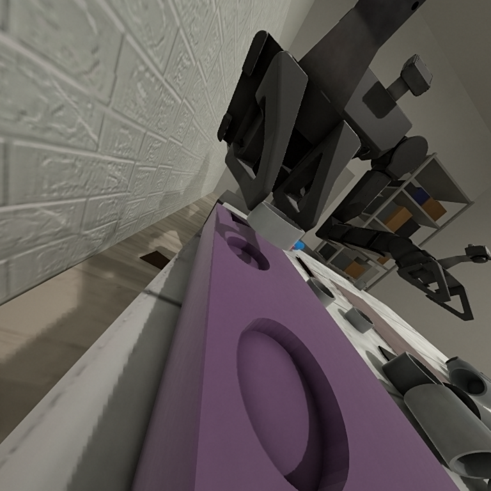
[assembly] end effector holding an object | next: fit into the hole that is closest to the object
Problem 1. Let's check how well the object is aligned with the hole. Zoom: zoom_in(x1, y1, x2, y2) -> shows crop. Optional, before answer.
zoom_in(200, 200, 310, 310)
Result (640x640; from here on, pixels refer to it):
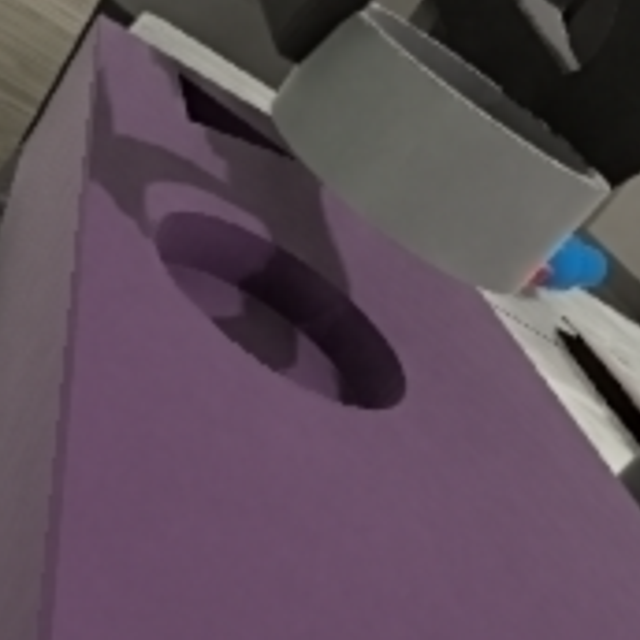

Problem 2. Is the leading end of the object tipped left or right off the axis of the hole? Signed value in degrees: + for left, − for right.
+1

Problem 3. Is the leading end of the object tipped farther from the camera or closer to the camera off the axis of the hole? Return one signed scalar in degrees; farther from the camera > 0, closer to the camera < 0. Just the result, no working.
+4

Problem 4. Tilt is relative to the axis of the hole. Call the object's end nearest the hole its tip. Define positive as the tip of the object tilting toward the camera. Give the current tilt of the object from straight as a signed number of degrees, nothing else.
-4

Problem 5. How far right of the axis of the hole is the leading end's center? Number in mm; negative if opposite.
+2.2

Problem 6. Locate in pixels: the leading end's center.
(398, 189)

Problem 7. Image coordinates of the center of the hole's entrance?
(284, 302)

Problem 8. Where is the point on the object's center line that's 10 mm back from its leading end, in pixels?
(470, 97)

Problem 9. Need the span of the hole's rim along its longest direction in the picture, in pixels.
302

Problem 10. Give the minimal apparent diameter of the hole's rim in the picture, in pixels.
106

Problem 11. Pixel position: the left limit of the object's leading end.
(276, 97)

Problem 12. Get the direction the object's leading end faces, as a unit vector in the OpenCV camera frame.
[-0.55, 0.74, 0.39]

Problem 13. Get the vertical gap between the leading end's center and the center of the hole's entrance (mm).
14.7

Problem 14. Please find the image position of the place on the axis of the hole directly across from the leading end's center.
(376, 176)

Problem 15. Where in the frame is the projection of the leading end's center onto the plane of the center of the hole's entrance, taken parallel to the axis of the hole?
(305, 314)

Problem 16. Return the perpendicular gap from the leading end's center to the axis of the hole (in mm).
2.4
